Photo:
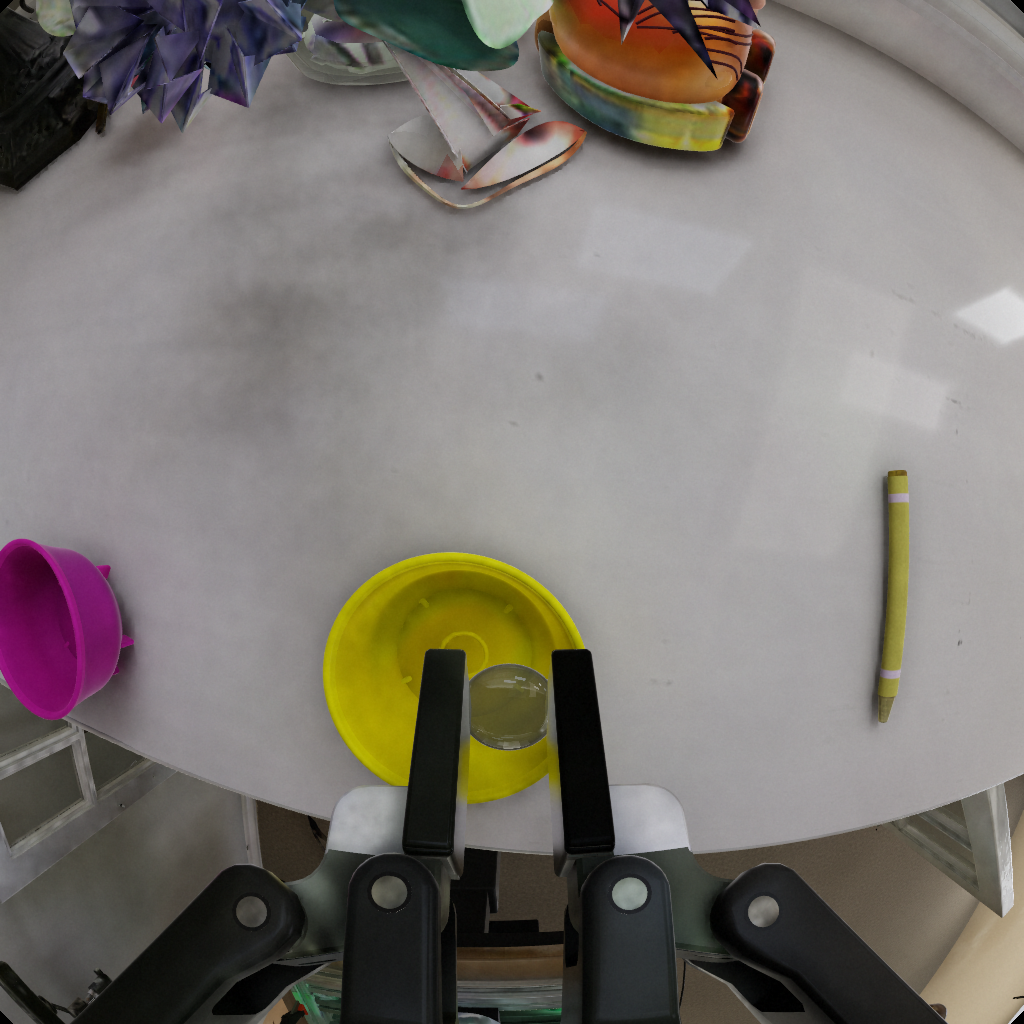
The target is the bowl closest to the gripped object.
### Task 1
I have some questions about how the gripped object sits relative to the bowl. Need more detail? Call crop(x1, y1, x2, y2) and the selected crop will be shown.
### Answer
crop(210, 410, 760, 960)
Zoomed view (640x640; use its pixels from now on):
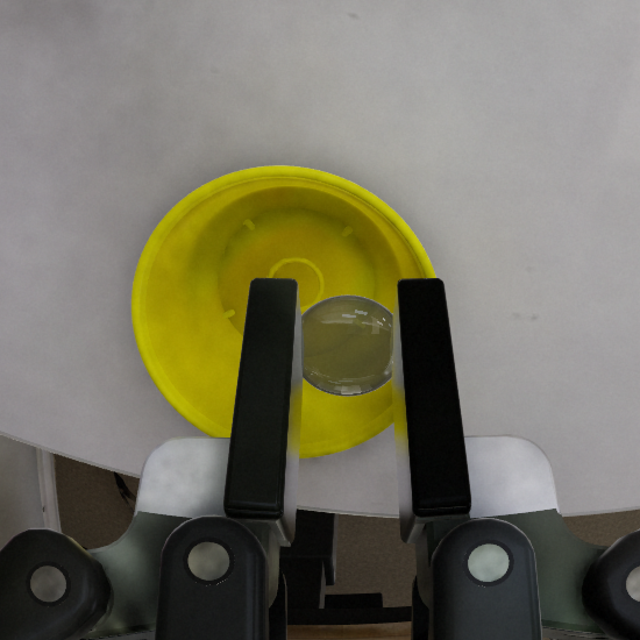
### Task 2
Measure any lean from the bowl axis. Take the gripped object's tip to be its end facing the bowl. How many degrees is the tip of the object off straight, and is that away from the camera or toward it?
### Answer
10°, toward the camera
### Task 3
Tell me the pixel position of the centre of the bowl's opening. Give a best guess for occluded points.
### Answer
(282, 325)
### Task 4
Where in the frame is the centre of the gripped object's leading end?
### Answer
(347, 338)
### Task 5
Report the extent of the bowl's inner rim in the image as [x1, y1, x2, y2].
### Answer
[139, 176, 432, 451]
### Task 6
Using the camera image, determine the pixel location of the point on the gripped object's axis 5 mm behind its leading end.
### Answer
(347, 353)
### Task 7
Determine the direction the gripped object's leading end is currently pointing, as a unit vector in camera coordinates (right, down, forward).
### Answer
[-0.02, -0.14, 0.99]
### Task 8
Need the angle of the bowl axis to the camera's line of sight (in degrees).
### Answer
20°
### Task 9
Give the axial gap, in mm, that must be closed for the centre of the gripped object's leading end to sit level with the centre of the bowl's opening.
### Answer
6.2 mm
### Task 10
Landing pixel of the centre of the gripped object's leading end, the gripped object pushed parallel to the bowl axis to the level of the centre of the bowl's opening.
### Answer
(347, 327)
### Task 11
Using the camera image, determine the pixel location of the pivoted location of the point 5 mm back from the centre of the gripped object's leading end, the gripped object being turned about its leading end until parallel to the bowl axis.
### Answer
(347, 348)
